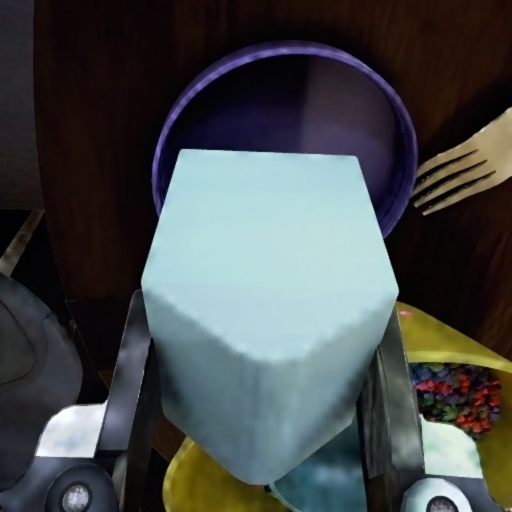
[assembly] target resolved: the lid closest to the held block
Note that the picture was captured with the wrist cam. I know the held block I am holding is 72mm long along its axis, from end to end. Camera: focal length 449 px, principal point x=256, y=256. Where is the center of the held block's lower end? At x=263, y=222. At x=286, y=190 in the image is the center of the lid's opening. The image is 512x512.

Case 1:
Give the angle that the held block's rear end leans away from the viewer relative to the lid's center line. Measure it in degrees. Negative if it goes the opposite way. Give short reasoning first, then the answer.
If it were straight, the held block would be seen about 34° from end-on
It's seen about 37° from end-on
Its rear end leans 37 - 34 = 3° away from the viewer, so its leading end points toward the viewer
So: +3
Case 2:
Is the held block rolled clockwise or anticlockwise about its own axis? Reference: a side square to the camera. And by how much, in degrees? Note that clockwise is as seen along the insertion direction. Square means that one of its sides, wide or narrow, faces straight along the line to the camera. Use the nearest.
clockwise, 2 degrees
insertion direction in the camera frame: [-0.09, -0.61, 0.79]
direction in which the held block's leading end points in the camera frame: [0.02, -0.66, 0.75]
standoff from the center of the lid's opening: 19.2 mm
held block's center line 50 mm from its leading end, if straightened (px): x=285, y=340
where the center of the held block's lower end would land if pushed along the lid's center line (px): x=258, y=193
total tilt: 7 degrees
